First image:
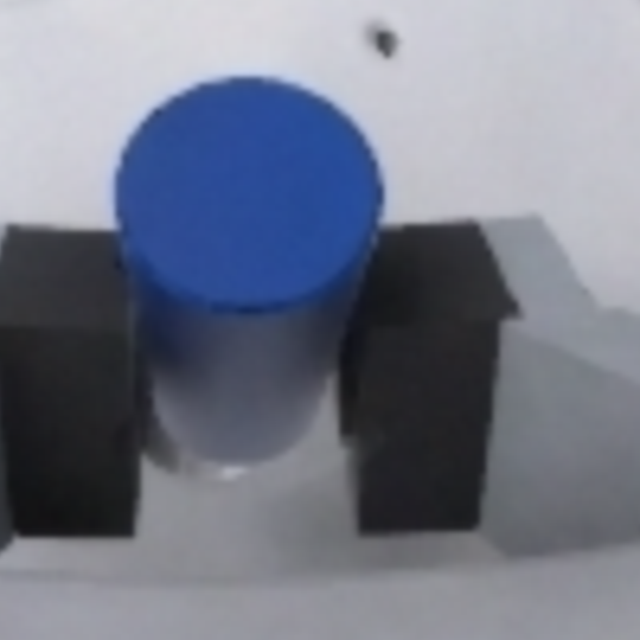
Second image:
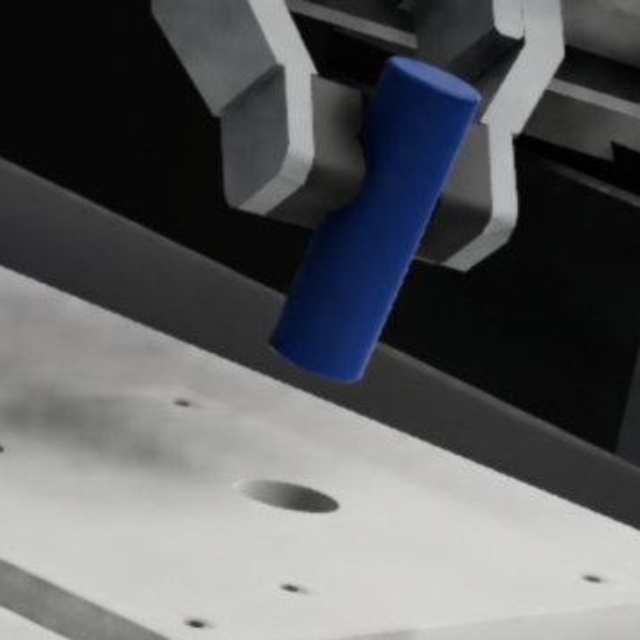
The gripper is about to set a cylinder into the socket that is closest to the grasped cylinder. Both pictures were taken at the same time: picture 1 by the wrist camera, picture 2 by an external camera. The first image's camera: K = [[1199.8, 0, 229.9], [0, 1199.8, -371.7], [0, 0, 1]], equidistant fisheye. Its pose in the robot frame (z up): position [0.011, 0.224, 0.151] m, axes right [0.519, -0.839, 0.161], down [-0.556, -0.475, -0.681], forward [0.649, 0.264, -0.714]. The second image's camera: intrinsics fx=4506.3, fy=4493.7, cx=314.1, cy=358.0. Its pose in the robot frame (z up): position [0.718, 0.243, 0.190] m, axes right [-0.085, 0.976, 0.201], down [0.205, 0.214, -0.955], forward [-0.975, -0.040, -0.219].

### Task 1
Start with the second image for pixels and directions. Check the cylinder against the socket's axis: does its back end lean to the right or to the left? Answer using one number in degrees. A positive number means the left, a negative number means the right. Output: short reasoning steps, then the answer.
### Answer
Leading end at [313, 361]
30 mm back along its center line: [387, 188]
If it were straight, that would be at [352, 176]
The difference has a component of 36.8 px to the right
At about 6.49 px/mm, that's 36.8 / 6.49 = 5.7 mm
Its back end leans asin(5.7 / 30) = 11° that way, so its leading end points to the left
Answer: -11
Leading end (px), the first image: [237, 388]
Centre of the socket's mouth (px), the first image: [203, 408]
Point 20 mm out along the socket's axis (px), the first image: [233, 386]
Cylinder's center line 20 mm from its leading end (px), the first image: [241, 329]
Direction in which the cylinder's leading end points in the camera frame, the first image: [-0.01, 0.77, 0.64]
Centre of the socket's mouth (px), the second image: [286, 495]
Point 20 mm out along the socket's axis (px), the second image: [312, 373]
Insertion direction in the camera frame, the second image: [-0.20, 0.95, 0.22]
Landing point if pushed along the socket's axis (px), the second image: [285, 494]
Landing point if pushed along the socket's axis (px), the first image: [203, 412]
